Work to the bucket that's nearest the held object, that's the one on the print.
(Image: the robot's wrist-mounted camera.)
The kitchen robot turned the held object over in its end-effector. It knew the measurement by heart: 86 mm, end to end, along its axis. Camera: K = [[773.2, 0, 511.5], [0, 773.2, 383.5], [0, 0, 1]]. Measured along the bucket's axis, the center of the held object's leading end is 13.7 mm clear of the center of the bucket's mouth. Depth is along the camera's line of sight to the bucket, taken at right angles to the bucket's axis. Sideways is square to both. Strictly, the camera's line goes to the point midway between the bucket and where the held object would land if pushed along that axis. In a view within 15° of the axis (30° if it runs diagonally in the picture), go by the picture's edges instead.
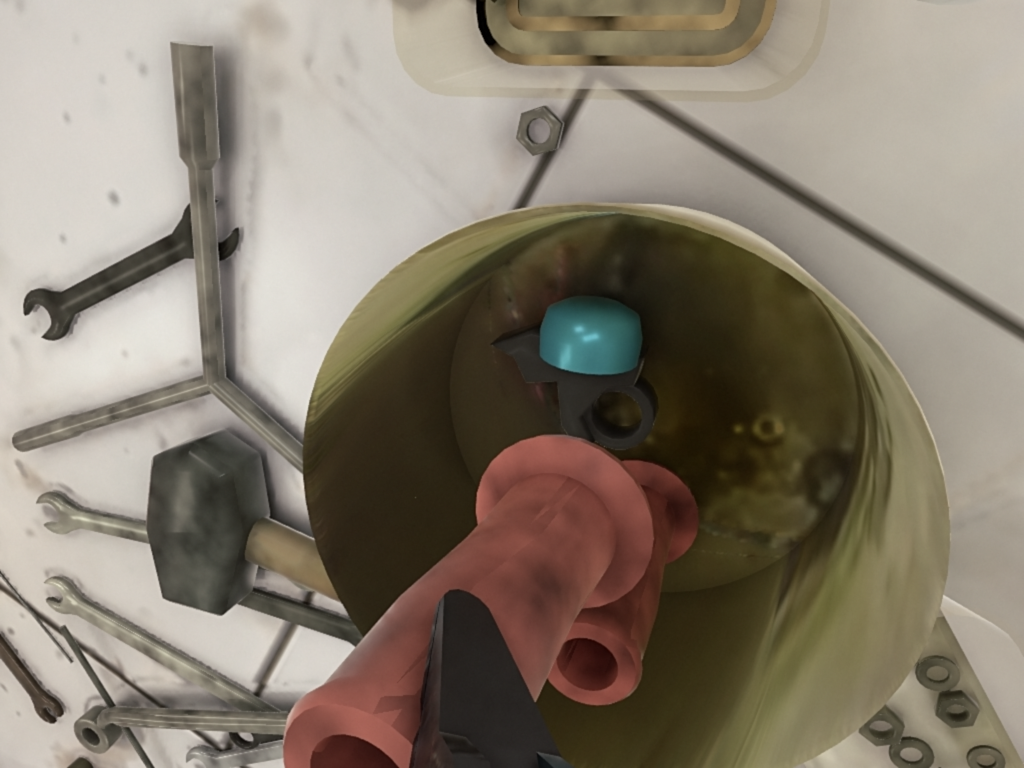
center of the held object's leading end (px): [564, 519]
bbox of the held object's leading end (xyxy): [482, 433, 654, 600]
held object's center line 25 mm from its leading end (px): [525, 570]
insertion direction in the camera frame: [0.31, -0.33, 0.89]
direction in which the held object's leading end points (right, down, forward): [0.38, -0.27, 0.88]
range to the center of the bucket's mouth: 20.1 cm
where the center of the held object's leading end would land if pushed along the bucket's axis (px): [578, 492]
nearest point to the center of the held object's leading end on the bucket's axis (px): [573, 560]

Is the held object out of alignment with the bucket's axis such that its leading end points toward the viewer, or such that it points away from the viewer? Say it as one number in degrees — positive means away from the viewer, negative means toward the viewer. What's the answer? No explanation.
1

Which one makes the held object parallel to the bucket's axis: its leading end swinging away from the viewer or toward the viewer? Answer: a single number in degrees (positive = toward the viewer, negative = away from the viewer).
1

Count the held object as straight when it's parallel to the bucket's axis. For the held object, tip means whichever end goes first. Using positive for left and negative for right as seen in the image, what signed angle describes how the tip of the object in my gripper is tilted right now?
-5°

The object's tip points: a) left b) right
b

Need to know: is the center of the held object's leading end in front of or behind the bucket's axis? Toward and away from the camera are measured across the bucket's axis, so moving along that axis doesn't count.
in front

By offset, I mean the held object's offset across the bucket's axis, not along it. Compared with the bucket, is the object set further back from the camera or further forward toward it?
Further forward
